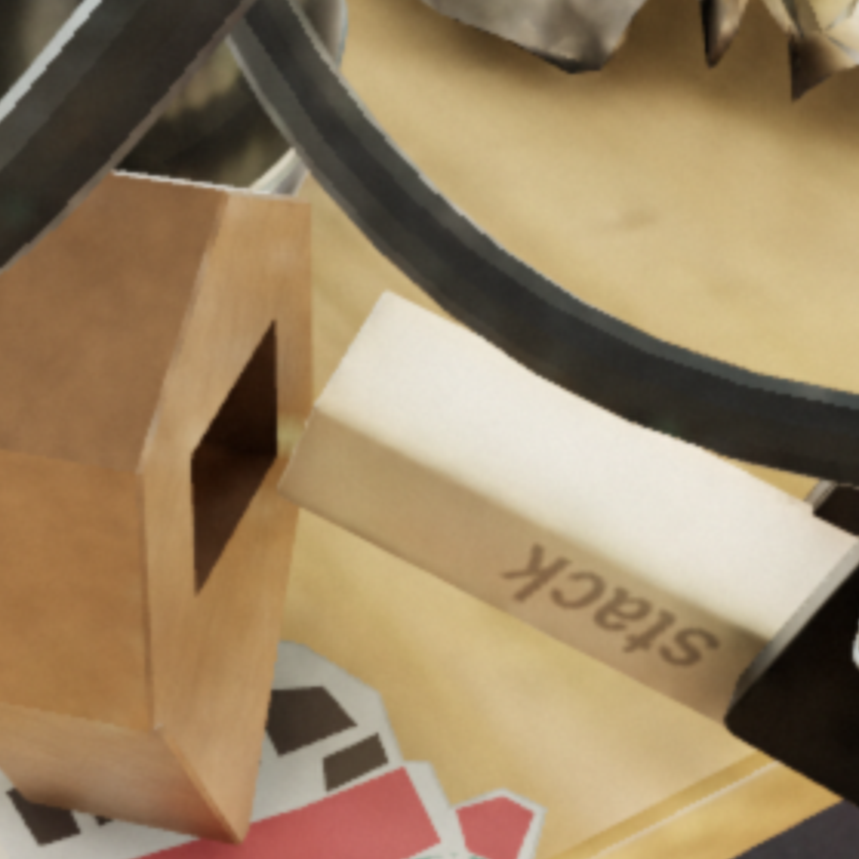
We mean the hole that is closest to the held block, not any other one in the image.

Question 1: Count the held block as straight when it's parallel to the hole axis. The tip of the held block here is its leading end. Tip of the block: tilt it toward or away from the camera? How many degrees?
Away, 11°

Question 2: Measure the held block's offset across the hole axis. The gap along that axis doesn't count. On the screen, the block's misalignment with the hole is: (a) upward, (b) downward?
(a) upward

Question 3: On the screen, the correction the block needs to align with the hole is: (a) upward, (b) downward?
(b) downward

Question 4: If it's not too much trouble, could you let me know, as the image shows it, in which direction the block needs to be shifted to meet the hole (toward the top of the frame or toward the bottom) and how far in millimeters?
Toward the bottom of the frame, 8.7 mm

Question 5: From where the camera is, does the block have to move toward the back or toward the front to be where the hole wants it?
front

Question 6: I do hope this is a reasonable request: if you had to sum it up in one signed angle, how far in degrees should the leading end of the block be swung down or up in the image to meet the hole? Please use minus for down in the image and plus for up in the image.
-18°
